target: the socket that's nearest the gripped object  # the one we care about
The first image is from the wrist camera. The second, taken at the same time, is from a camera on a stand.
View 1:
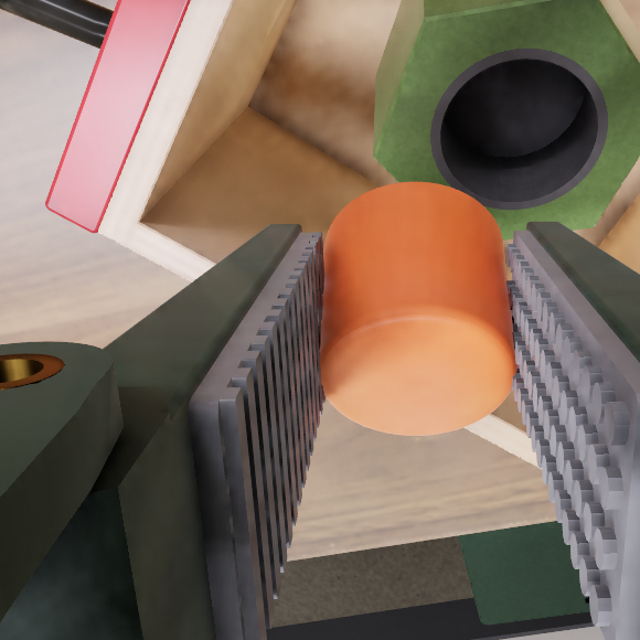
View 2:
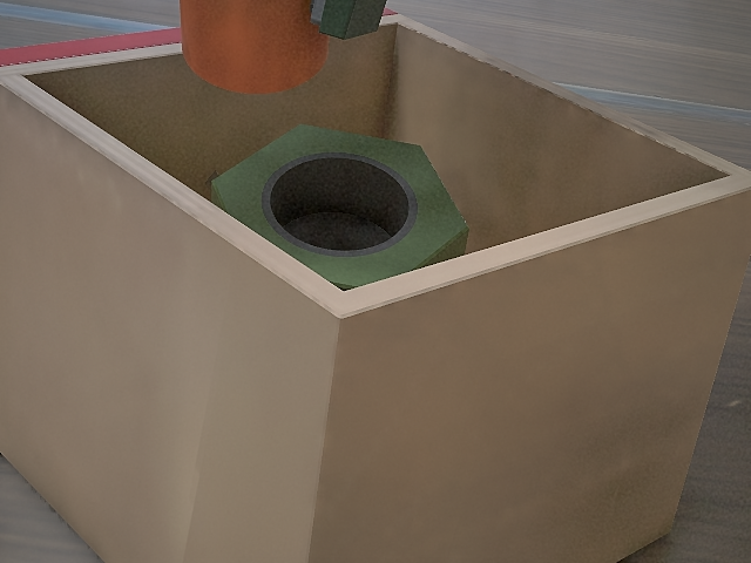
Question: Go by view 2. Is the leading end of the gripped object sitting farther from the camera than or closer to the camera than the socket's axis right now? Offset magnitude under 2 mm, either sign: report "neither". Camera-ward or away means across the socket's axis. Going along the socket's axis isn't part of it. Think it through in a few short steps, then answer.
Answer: View 2: leading end at (255, 46), socket at (339, 202)
View 1: leading end at (414, 254), socket at (518, 135)
Let g be the gap along the axis, d the offset away from view 2's camera, and s the offset to the right in view 2
s ≈ -18.1 mm
In view 2 it looks 27.6 mm out along the axis: 0.75 g + 0.66 d + 0.03 s = 27.6
In view 1 it looks 13.5 mm out along the axis: 0.53 g - 0.85 d - 0.09 s = 13.5
Solving: g = 32.2 mm, d = 6.1 mm
Final answer: farther
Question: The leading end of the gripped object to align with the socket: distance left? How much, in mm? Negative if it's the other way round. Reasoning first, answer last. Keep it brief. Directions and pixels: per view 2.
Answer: Leading end at (255, 46), socket at (339, 202)
Gap along the axis ≈ 32.3 mm
Pushed straight in, it lands at (251, 177)
Its miss has a component of 89.4 px left
Scale that way ≈ 4.94 px/mm
Offset = 89.4 / 4.94 = 18.1 mm
Final answer: -18.1
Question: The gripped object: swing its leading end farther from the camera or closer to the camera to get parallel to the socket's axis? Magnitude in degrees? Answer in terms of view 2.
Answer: 4° closer
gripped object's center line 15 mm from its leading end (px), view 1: (416, 326)
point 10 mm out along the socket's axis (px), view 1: (524, 167)
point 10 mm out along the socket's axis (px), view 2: (343, 164)
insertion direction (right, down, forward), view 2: [-0.09, 0.71, 0.70]
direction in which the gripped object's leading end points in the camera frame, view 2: [-0.07, 0.65, 0.75]
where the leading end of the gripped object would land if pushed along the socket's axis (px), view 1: (412, 138)
